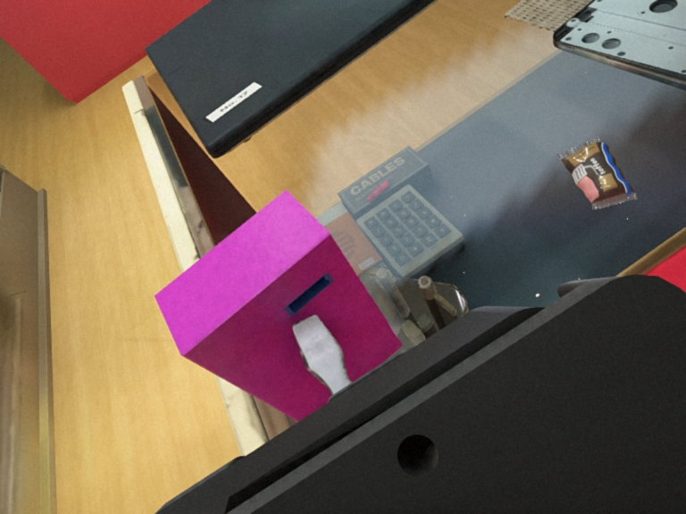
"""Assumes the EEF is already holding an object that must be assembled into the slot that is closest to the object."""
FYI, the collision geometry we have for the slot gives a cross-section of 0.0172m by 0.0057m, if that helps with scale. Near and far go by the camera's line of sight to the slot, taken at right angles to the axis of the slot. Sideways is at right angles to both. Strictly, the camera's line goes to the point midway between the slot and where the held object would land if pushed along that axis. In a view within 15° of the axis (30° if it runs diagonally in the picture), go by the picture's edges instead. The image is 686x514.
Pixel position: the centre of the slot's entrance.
[309, 294]
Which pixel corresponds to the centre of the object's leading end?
[302, 318]
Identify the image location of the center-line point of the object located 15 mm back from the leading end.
[322, 353]
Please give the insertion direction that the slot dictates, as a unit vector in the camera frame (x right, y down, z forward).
[-0.54, -0.56, 0.63]
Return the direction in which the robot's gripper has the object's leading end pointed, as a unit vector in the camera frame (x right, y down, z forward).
[-0.50, -0.77, 0.40]
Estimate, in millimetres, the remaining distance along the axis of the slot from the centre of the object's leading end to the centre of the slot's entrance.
2 mm
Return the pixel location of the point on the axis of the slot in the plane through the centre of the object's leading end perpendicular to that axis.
[311, 297]
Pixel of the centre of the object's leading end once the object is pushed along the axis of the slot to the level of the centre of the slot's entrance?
[300, 315]
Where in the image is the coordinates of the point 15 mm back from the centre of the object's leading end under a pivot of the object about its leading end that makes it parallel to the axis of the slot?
[323, 346]
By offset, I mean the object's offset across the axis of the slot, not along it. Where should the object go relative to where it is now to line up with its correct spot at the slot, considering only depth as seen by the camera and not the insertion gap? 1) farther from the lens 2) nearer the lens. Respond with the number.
2
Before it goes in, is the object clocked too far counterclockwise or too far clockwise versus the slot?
clockwise
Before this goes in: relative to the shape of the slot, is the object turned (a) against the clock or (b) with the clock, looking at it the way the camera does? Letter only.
b
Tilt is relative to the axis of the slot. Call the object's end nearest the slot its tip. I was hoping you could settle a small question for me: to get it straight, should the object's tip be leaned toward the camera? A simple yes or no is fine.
No
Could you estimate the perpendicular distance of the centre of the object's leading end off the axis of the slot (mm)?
10
